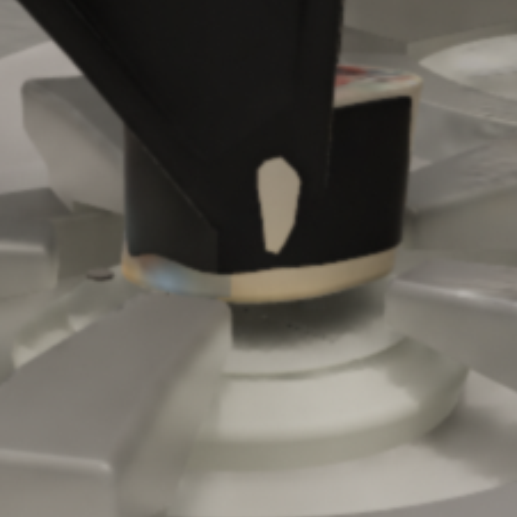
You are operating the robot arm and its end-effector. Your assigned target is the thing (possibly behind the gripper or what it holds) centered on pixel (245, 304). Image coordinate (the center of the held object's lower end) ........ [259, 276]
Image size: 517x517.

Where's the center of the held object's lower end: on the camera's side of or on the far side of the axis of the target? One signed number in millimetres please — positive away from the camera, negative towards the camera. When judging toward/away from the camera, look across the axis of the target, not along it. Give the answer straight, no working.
-1.1
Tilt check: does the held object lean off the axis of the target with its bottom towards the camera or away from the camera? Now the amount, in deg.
towards, 7 degrees
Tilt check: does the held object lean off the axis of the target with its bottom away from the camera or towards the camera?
towards
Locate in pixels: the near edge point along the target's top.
[245, 371]
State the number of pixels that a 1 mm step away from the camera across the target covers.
2.9
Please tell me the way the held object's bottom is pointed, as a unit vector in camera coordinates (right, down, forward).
[0.01, 0.94, 0.34]
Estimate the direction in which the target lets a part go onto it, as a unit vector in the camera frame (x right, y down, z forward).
[-0.05, 0.89, 0.45]
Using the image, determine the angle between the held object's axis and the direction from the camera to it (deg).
78 degrees
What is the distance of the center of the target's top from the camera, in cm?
26.6 cm
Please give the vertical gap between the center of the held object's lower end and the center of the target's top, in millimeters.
4.0 mm
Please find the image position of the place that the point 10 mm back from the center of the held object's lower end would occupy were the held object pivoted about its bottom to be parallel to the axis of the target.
[259, 195]
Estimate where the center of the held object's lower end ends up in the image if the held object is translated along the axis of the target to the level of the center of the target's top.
[260, 307]
